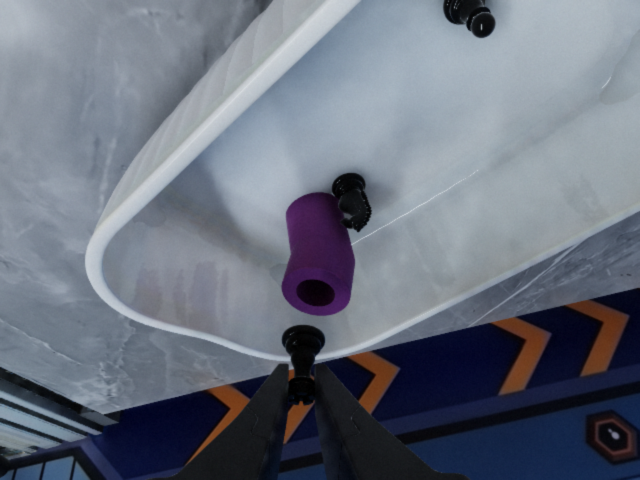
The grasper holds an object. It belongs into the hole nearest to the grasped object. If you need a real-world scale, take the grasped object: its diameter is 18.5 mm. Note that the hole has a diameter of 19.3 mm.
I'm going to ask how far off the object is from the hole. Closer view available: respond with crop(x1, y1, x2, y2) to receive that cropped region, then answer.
crop(200, 220, 410, 430)
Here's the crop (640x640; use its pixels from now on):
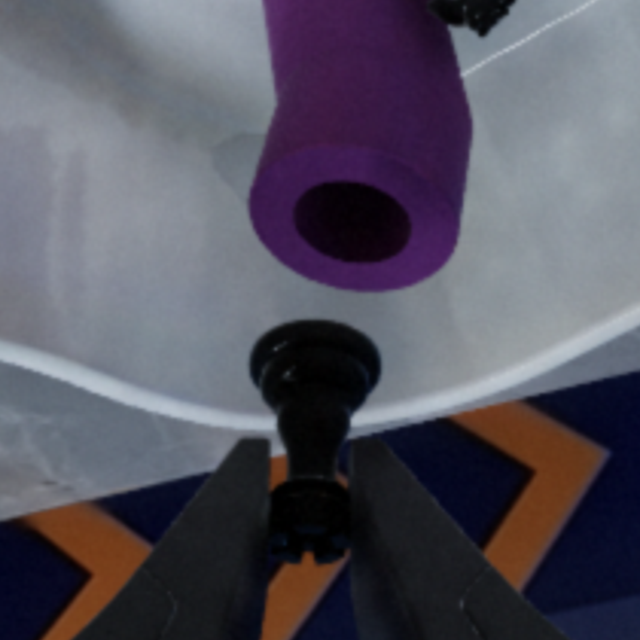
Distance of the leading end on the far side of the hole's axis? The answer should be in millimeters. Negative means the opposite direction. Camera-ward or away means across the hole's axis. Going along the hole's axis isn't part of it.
-7
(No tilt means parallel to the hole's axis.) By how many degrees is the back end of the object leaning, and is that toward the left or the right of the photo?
9°, toward the right.
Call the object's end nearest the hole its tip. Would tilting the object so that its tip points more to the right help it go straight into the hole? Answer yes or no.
yes
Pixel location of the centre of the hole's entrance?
[352, 223]
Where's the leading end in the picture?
[315, 354]
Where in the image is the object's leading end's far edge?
[307, 391]
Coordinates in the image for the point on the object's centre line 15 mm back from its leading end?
[312, 450]
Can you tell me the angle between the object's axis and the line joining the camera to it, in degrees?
55
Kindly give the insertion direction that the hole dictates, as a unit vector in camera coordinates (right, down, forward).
[0.15, -0.65, 0.75]
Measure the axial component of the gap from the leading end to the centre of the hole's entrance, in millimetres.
31
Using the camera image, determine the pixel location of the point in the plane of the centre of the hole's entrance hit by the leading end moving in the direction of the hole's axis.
[352, 193]
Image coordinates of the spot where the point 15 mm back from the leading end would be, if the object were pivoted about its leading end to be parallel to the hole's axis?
[294, 447]
